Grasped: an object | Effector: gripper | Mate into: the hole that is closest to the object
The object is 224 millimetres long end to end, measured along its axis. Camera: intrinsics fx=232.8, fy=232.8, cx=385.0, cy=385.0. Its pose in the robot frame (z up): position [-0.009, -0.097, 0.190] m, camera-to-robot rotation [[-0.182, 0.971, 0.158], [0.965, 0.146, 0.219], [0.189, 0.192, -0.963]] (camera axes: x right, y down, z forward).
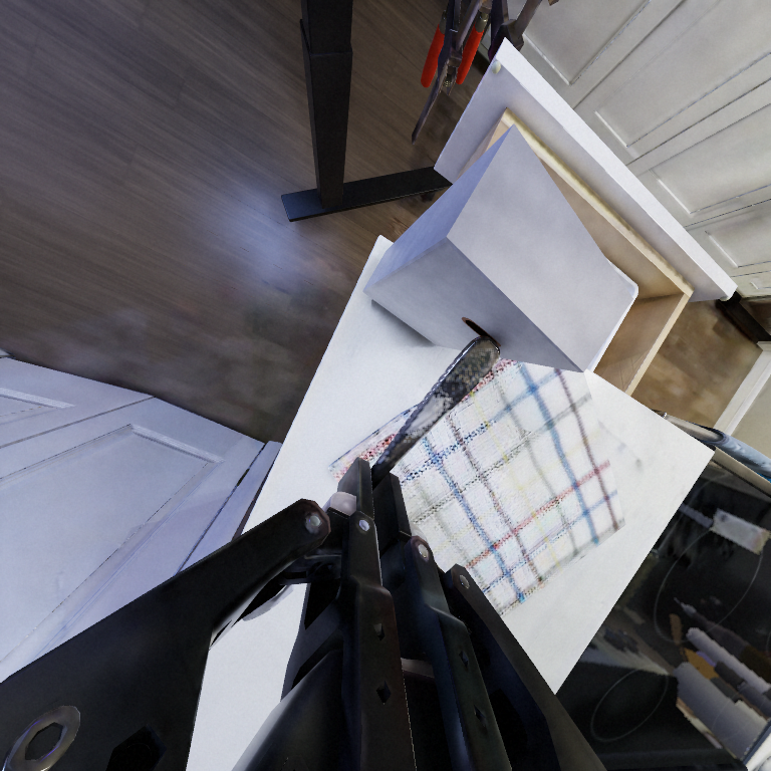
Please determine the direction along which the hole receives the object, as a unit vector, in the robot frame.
[-0.93, 0.36, 0.00]
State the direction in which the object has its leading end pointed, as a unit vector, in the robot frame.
[-0.88, 0.46, 0.14]
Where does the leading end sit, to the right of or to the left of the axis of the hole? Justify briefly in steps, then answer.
Leading end at [494, 341], hole at [481, 332]
Gap along the axis ≈ 0.9 mm
Pushed straight in, it lands at [495, 339]
Its miss has a component of 15.9 px right
Scale that way ≈ 2.19 px/mm
Offset = 15.9 / 2.19 = 7.3 mm
So: right
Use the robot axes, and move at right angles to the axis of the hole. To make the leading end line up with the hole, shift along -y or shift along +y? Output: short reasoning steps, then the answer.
Move right ≈ -7.3 mm, along [0.31, 0.81, 0.50]
Move to the far side ≈ -0.4 mm, along [0.18, 0.46, -0.87]
y: -7.3 × 0.81 + -0.4 × 0.46 = -6.1 mm
So: -y
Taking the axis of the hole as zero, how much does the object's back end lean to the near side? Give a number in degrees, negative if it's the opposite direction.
-4
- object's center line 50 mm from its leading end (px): [424, 419]
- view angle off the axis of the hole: 72 degrees
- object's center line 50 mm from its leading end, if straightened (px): [437, 430]
